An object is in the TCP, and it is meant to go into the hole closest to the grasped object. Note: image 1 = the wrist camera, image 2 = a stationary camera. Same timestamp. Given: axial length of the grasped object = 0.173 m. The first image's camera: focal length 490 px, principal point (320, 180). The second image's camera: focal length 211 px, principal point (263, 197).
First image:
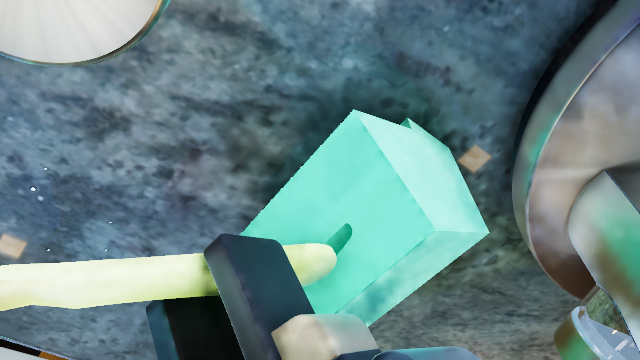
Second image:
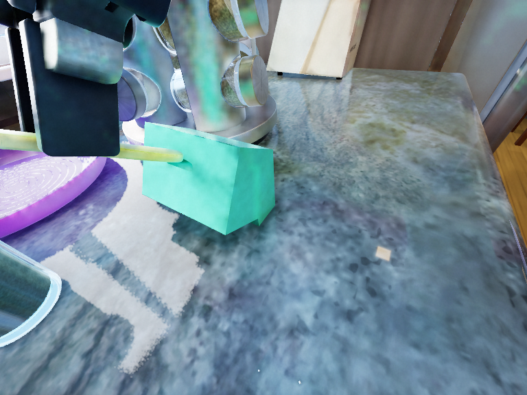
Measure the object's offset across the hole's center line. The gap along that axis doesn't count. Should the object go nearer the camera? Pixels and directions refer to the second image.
No
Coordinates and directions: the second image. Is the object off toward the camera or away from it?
toward
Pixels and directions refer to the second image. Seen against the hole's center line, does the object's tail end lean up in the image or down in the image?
Up
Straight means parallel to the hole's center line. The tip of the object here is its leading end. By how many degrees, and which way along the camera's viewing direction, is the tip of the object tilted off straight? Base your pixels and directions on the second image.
2° toward the camera
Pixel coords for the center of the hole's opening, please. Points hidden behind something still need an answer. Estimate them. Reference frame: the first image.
(330, 249)
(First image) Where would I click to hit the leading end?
(326, 267)
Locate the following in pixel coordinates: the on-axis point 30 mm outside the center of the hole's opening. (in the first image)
(264, 250)
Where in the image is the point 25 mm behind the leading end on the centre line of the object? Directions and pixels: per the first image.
(275, 272)
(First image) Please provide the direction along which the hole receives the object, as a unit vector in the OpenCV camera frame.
[0.66, 0.10, 0.75]
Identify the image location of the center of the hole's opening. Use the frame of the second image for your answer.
(179, 162)
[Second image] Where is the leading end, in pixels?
(179, 155)
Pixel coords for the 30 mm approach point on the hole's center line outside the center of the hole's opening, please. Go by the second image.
(129, 163)
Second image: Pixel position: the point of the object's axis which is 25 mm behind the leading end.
(135, 151)
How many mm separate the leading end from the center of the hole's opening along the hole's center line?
3 mm
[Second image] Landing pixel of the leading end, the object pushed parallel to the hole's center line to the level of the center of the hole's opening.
(183, 155)
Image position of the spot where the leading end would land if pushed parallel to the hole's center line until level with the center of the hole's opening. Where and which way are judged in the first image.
(332, 267)
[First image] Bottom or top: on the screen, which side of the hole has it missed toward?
bottom
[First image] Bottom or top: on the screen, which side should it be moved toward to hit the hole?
top
